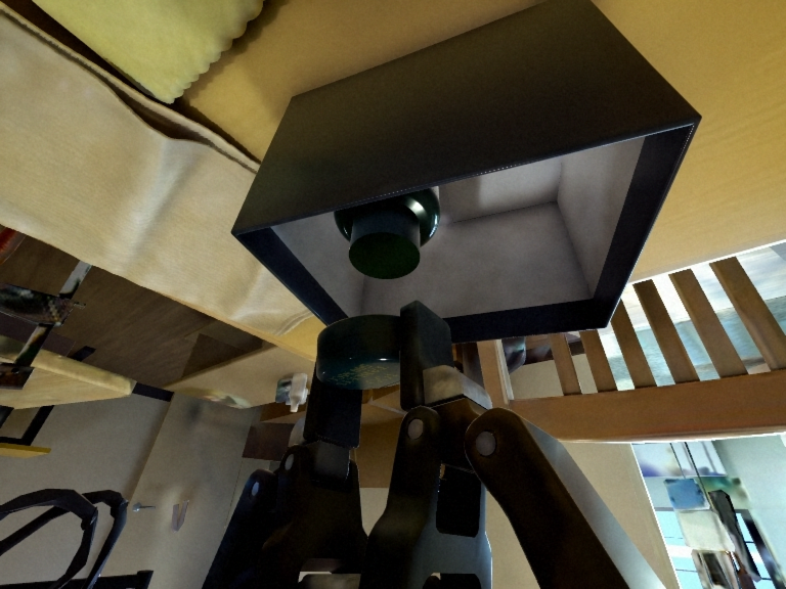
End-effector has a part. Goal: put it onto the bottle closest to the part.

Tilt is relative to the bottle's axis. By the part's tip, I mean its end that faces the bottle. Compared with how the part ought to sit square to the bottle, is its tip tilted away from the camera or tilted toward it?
Toward it

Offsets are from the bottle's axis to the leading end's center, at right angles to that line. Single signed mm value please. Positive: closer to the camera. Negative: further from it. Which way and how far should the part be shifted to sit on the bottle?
5.4

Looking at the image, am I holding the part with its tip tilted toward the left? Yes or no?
Yes

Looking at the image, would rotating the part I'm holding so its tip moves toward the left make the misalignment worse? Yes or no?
Yes

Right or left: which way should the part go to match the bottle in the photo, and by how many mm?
Right, 3.5 mm
